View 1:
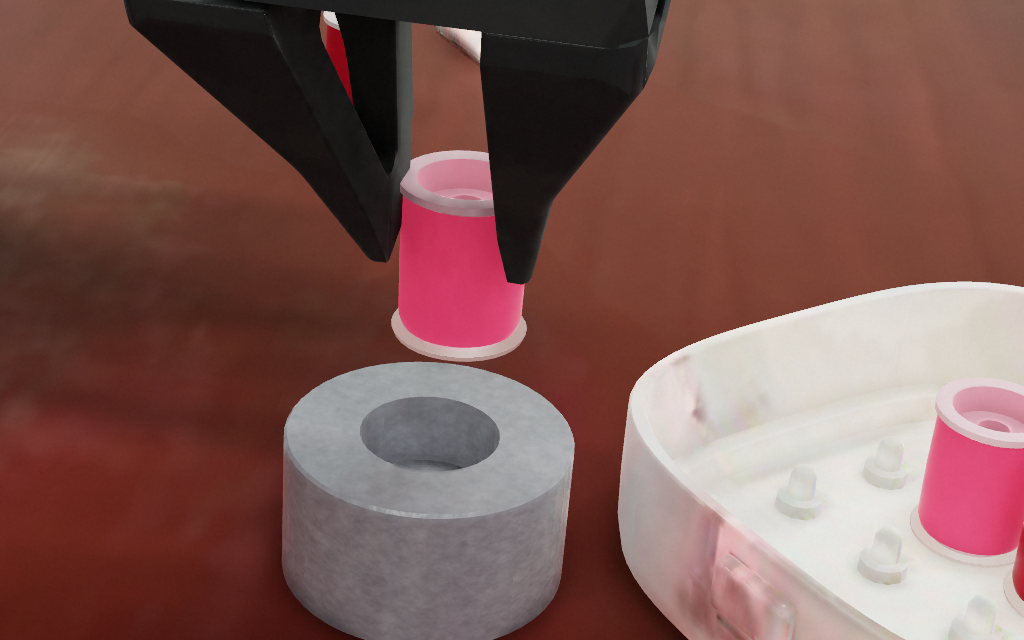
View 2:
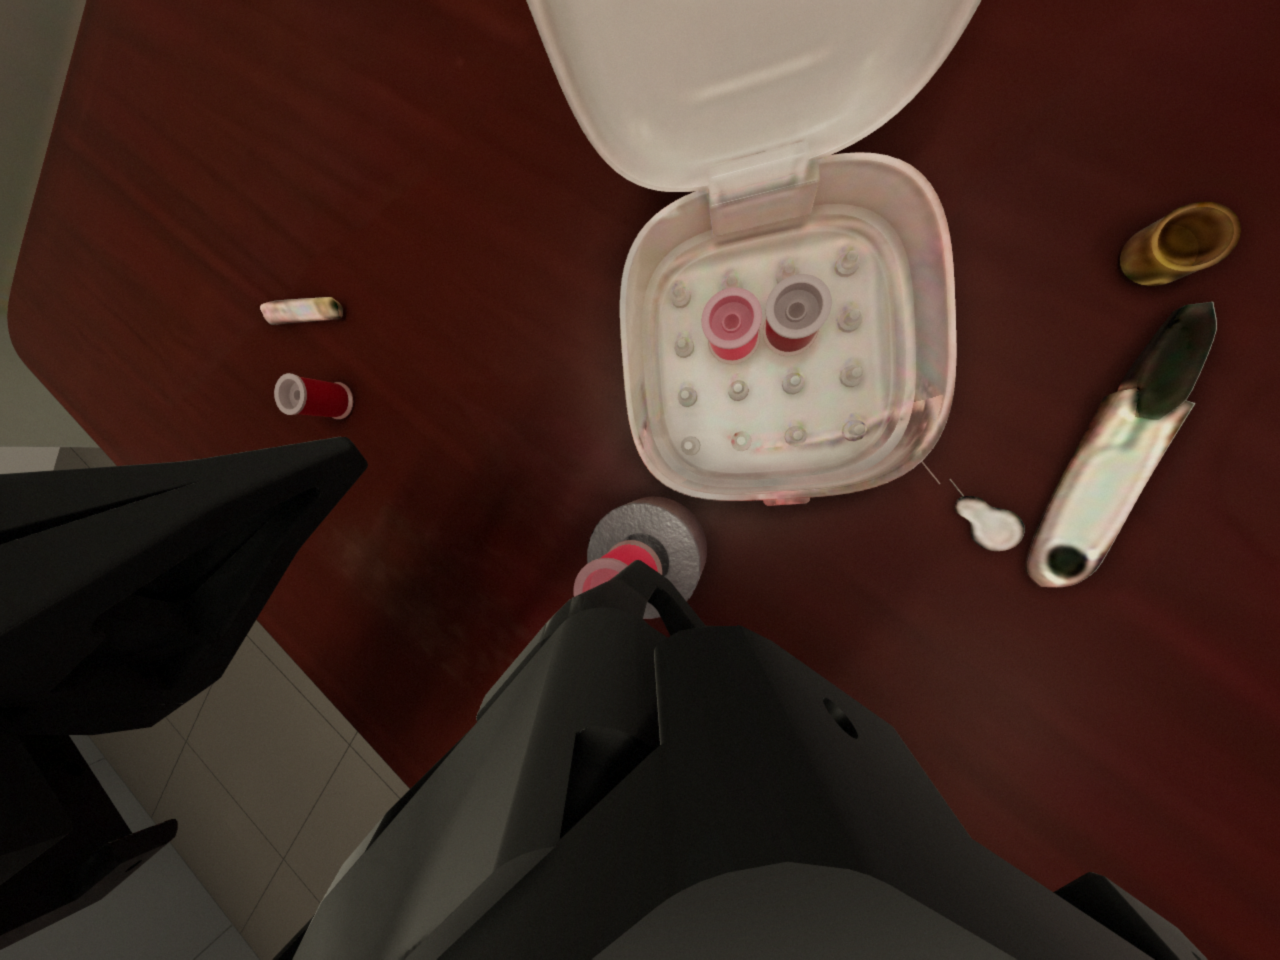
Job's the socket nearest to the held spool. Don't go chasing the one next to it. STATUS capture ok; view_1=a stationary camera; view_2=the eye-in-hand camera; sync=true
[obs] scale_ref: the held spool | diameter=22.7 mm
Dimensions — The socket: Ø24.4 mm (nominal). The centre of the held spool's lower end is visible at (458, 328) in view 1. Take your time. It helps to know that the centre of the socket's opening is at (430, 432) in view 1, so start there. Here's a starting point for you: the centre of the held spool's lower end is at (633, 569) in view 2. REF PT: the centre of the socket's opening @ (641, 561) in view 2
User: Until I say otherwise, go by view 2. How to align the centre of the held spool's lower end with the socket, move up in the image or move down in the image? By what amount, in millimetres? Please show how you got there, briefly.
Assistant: Leading end at (633, 569), socket at (641, 561)
Gap along the axis ≈ 21.5 mm
Pushed straight in, it lands at (647, 555)
Its miss has a component of 6.4 px up in the image
Scale that way ≈ 2.31 px/mm
Offset = 6.4 / 2.31 = 2.8 mm
So: Down, 2.8 mm
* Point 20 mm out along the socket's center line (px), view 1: (436, 332)
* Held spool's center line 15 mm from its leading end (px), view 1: (463, 248)
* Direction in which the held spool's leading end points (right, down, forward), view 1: [-0.07, 0.88, 0.47]
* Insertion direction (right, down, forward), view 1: [-0.07, 0.88, 0.47]
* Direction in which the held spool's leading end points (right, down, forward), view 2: [0.27, -0.06, 0.96]
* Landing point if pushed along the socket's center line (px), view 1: (451, 437)
